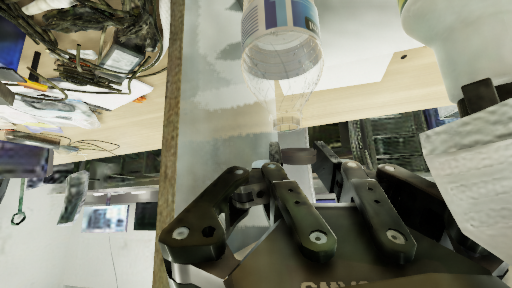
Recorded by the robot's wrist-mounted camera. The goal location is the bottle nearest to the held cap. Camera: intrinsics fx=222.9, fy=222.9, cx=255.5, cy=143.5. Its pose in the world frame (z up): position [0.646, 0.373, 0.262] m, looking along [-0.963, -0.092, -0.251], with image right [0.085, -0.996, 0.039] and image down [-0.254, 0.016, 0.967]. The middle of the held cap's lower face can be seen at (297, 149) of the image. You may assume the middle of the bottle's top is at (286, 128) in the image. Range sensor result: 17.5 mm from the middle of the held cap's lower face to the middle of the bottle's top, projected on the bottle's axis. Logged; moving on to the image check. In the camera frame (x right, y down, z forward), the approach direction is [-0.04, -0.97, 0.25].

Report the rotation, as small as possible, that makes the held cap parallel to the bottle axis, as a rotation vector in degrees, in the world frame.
[-1, 19, 0]

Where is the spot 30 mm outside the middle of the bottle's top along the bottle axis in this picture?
(289, 167)

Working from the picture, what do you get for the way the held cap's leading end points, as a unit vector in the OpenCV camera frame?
[-0.03, -1.00, -0.08]

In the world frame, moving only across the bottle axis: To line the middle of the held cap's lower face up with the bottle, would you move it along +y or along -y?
+y

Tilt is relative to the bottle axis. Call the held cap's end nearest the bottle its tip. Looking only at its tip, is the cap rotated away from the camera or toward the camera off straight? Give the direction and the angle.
Toward the camera, 19°

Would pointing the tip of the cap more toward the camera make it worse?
Yes

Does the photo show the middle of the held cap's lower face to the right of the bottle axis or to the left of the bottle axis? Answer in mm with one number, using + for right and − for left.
+6.9

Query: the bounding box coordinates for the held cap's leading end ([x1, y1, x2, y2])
[279, 147, 316, 151]

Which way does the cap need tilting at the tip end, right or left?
Left

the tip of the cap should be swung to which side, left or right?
left

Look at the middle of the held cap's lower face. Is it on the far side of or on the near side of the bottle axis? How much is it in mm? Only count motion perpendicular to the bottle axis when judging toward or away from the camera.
Unclear from this view: somewhere between 10.0 mm to the near side and 1.0 mm to the far side. I'd look again from closer, or from another side.

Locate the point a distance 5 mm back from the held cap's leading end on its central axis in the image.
(297, 156)

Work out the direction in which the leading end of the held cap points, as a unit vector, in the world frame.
[0.33, 0.02, -0.94]

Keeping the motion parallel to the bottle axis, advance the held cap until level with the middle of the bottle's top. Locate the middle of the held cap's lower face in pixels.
(295, 126)

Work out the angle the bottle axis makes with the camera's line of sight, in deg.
72°
